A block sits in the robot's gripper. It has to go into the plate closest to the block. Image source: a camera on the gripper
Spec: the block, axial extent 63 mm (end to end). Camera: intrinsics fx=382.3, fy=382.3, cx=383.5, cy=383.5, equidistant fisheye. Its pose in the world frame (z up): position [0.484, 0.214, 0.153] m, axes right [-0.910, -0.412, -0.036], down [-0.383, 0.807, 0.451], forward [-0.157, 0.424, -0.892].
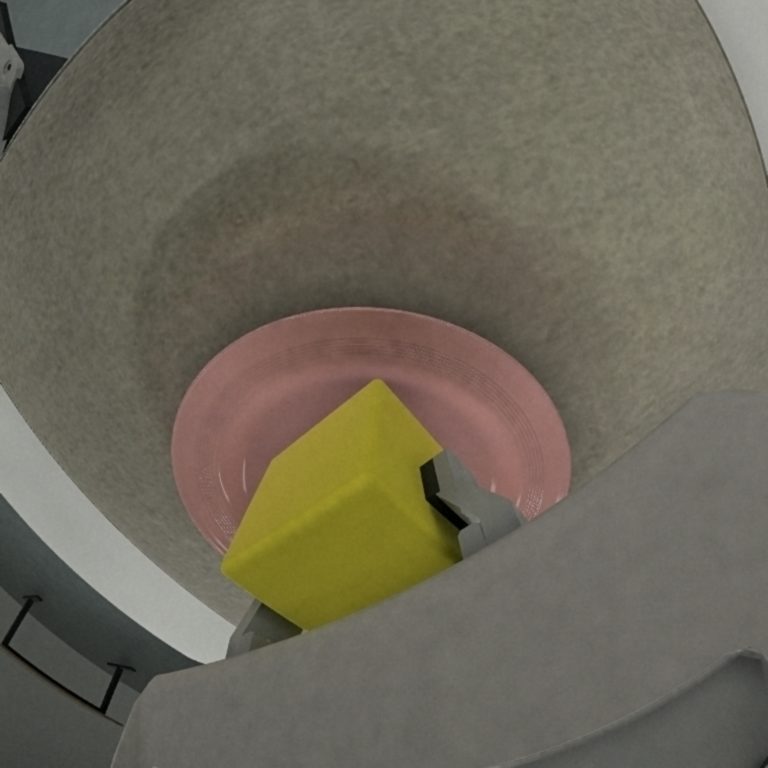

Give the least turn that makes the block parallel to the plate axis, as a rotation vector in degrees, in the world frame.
[-6, -2, 0]

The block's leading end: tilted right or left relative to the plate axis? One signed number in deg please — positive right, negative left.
0

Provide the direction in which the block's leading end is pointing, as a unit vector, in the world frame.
[-0.03, 0.10, -0.99]

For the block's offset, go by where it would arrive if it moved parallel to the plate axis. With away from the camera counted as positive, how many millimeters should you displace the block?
34 mm

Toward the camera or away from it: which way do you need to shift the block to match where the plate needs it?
Away

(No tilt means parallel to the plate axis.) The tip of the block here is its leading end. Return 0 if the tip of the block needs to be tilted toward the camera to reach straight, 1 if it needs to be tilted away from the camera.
0

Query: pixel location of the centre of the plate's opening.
[365, 515]

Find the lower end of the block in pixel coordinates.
[371, 471]

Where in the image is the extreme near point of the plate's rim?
[385, 317]

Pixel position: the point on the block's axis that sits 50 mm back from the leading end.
[363, 561]

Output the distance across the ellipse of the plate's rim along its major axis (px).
390 px

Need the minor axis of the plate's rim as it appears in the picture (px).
294 px

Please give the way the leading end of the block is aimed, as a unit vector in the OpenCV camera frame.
[0.02, -0.36, 0.93]

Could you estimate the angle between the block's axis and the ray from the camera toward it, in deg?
34°

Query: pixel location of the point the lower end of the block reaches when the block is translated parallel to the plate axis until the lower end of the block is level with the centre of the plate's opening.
[372, 460]

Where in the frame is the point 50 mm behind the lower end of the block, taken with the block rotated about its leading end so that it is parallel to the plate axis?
[361, 572]

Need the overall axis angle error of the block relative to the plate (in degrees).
6°
